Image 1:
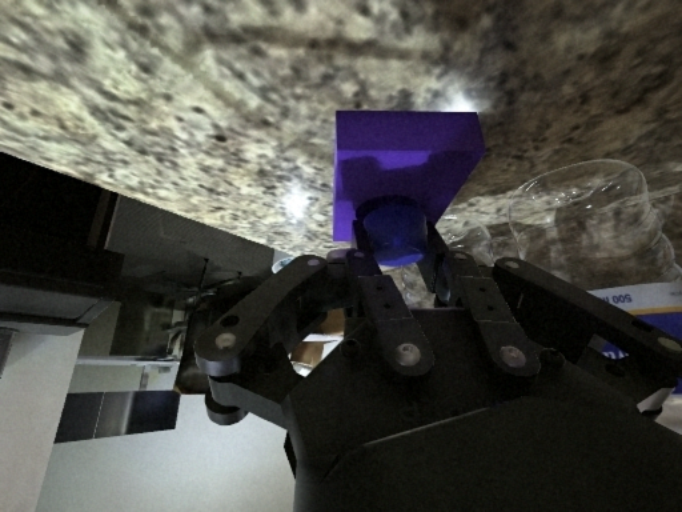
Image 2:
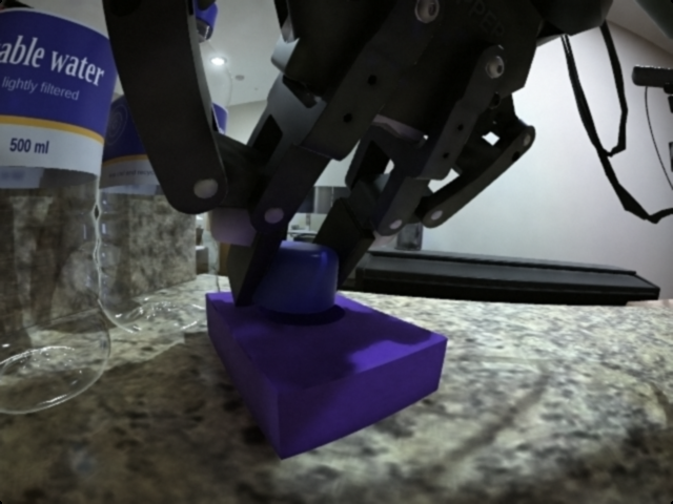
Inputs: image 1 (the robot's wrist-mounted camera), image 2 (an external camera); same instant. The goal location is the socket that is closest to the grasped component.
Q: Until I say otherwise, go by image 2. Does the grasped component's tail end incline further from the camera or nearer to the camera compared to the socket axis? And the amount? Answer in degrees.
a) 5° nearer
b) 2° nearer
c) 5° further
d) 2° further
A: b
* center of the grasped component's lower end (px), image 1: (394, 221)
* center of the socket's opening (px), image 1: (387, 212)
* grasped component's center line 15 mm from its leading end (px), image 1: (395, 247)
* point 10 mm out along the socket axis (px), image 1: (388, 230)
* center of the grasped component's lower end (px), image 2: (292, 298)
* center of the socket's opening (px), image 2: (301, 310)
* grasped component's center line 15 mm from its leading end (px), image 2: (295, 259)
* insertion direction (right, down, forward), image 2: [-0.05, 0.99, 0.11]
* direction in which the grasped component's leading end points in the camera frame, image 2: [-0.11, 0.98, 0.14]
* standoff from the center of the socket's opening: 4.6 mm
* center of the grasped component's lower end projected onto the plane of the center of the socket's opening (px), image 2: (292, 310)
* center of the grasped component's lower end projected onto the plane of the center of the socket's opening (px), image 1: (393, 213)
